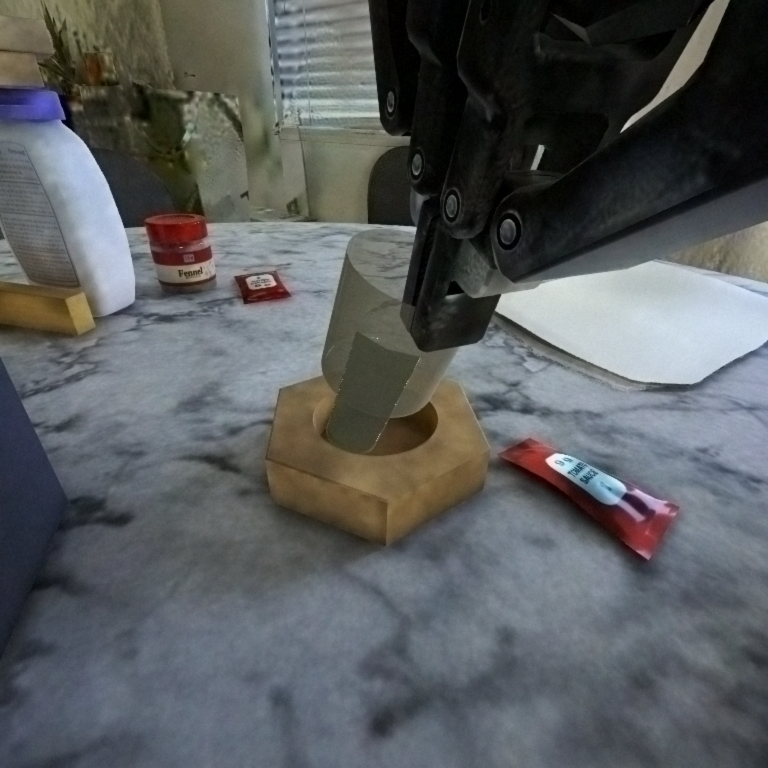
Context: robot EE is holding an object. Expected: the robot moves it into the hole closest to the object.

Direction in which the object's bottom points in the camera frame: [-0.29, 0.69, 0.66]
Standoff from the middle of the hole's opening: 18.3 mm
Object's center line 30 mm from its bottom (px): (401, 312)
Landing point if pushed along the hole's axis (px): (376, 415)
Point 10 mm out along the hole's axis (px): (375, 393)
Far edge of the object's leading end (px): (380, 341)
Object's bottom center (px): (377, 375)

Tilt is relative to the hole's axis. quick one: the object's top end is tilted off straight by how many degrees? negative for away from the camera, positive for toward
+13°

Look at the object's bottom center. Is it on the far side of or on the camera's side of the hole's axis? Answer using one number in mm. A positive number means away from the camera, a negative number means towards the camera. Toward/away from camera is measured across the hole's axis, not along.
-0.3
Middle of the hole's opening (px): (375, 414)
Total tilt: 20°
